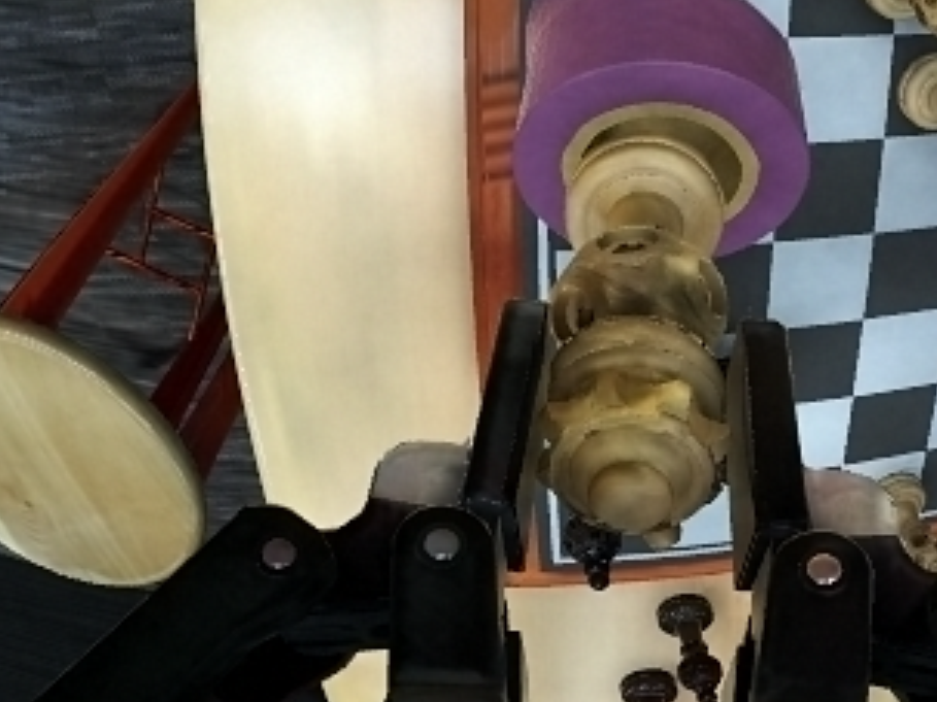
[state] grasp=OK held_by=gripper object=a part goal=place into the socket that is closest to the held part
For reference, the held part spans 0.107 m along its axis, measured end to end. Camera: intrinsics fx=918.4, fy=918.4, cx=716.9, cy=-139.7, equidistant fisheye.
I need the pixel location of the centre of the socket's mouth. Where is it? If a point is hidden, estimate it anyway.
[660, 175]

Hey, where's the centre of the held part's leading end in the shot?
[644, 206]

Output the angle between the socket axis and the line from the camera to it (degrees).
47 deg

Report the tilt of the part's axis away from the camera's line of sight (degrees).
21 deg

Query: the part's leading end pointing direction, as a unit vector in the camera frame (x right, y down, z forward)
[-0.08, 0.01, 1.00]

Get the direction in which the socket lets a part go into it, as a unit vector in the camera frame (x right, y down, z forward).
[-0.03, -0.46, 0.89]

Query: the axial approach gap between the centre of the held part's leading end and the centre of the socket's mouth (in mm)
19 mm

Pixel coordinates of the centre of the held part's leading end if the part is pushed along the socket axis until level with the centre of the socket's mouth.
[646, 149]

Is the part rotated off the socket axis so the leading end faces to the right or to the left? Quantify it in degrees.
Left, 1 deg

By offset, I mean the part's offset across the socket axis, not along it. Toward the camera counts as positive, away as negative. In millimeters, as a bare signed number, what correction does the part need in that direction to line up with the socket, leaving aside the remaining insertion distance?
-9

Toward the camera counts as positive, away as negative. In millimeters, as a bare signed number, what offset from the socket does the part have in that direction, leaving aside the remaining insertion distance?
9

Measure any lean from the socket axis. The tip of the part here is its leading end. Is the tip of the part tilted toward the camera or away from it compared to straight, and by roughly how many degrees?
Away from the camera, 28°

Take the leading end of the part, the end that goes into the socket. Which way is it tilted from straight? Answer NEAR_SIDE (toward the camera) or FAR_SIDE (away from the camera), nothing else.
FAR_SIDE
